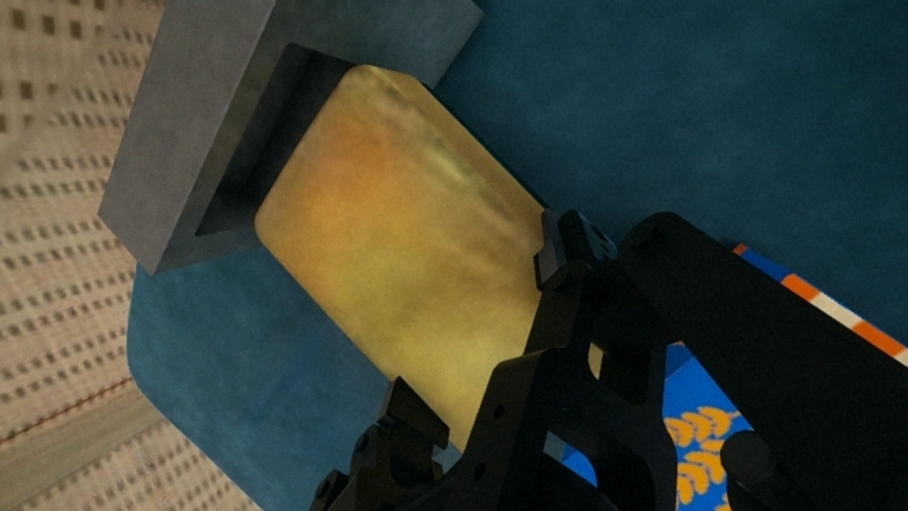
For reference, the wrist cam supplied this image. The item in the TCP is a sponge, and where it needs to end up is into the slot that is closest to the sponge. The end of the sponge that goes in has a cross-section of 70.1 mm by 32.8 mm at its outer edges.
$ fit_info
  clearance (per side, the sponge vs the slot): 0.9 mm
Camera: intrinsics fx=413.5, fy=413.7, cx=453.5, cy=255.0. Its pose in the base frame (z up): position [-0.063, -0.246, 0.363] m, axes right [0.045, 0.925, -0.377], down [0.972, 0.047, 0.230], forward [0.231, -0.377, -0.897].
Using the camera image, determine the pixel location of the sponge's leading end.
(326, 147)
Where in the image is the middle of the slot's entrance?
(279, 152)
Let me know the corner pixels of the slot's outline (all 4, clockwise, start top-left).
(287, 41), (365, 66), (273, 221), (192, 238)
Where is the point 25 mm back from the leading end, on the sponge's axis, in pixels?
(378, 201)
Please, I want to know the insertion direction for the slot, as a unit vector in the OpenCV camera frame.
[-0.70, -0.70, 0.12]
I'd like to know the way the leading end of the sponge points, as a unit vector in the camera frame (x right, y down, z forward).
[-0.69, -0.72, 0.04]
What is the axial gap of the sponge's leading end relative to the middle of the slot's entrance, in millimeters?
9.5 mm
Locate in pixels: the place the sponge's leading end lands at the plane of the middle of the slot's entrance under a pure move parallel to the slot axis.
(307, 128)
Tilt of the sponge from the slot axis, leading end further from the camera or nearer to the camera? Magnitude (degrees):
nearer, 5°
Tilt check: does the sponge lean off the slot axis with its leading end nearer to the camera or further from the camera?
nearer
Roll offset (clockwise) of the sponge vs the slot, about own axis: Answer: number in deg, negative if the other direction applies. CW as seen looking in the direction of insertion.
-1
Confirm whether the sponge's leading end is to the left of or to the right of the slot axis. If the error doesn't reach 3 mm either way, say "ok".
right
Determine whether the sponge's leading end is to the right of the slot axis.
yes
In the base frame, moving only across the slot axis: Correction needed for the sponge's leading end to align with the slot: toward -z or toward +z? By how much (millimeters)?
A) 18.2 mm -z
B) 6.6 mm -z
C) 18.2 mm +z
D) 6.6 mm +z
D
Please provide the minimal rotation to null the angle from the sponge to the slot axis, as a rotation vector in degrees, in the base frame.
[3, -2, 3]
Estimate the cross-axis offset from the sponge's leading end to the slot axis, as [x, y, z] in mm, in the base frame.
[7.3, -6.9, 6.6]
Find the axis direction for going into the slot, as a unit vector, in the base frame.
[-0.69, -0.73, 0.00]
